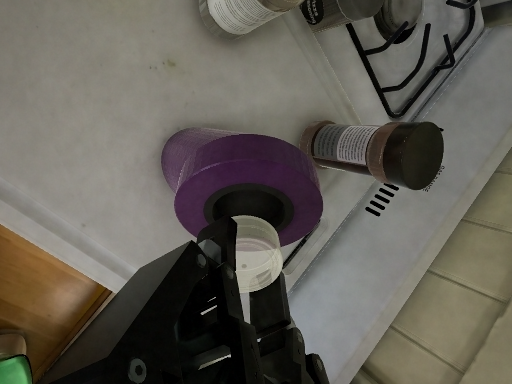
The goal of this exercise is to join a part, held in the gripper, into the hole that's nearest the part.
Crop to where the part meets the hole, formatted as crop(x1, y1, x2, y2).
crop(180, 150, 330, 300)
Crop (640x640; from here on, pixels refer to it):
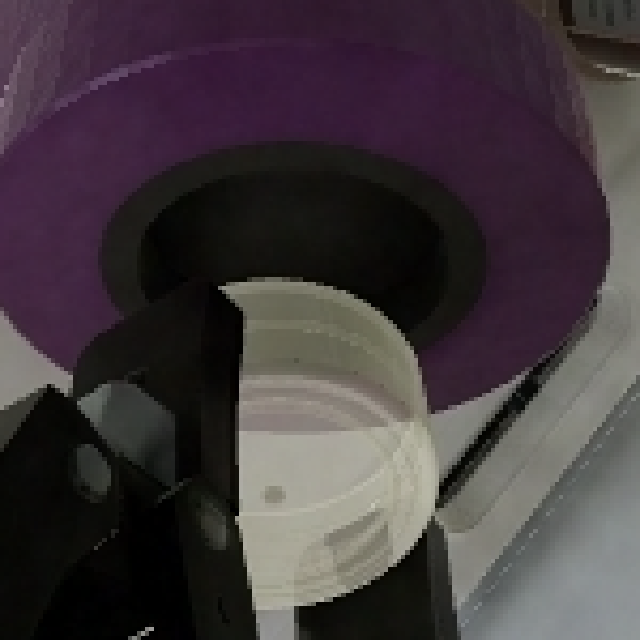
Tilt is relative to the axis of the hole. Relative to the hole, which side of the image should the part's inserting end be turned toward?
Right
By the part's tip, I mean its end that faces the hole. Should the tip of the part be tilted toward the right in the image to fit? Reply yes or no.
yes
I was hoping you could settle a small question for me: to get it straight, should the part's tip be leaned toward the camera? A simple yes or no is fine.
Yes
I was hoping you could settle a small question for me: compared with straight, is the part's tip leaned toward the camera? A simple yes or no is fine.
No
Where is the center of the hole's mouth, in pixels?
[294, 273]
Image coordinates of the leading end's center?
[268, 404]
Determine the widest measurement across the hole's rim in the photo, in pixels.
315
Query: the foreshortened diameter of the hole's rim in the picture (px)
192
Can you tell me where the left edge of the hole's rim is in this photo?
[136, 270]
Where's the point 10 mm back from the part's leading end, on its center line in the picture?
[271, 454]
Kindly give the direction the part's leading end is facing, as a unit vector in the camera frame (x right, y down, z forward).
[-0.07, -0.53, 0.85]
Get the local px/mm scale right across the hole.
6.6
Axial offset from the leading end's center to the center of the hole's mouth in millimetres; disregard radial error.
22.7 mm
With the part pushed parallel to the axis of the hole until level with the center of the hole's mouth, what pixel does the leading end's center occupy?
[271, 276]
